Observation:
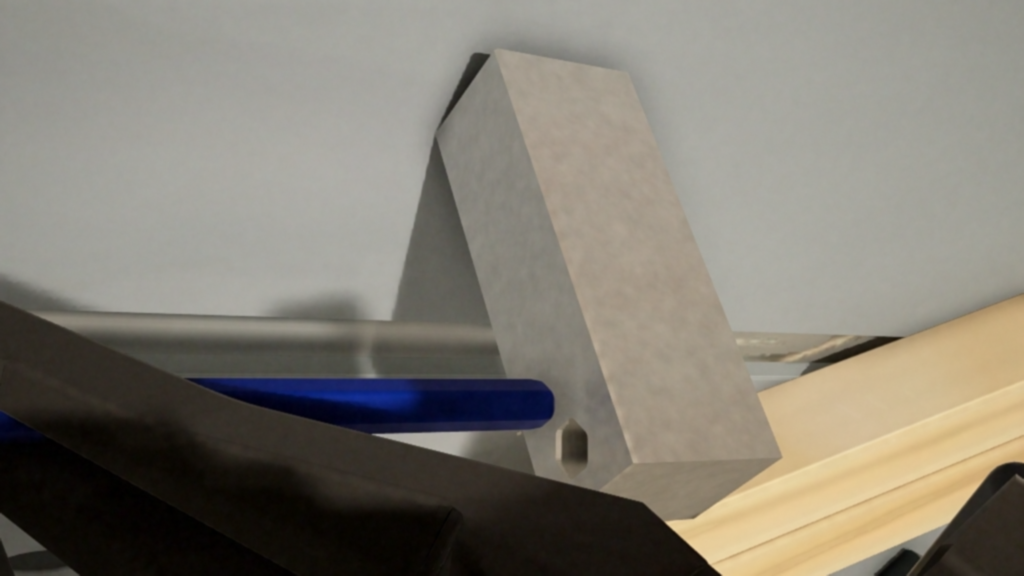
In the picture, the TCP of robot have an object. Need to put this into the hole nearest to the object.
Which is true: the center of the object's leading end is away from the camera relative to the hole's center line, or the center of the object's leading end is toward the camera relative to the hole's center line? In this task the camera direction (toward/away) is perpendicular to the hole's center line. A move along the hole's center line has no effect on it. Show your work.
Leading end at (547, 404), hole at (571, 448)
Gap along the axis ≈ 5.0 mm
Pushed straight in, it lands at (577, 403)
Its miss has a component of 7.6 px toward the camera
Scale that way ≈ 4.38 px/mm
Offset = 7.6 / 4.38 = 1.7 mm
Answer: toward

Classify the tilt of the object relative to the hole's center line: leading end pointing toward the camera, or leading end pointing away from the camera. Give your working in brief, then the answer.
If it were straight, the object would be seen about 55° from end-on
It's seen about 53° from end-on
Its back end leans 55 - 53 = 2° toward the camera, so its leading end points away from the camera
Answer: away
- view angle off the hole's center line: 54 degrees
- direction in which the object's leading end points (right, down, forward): [0.82, 0.05, 0.57]
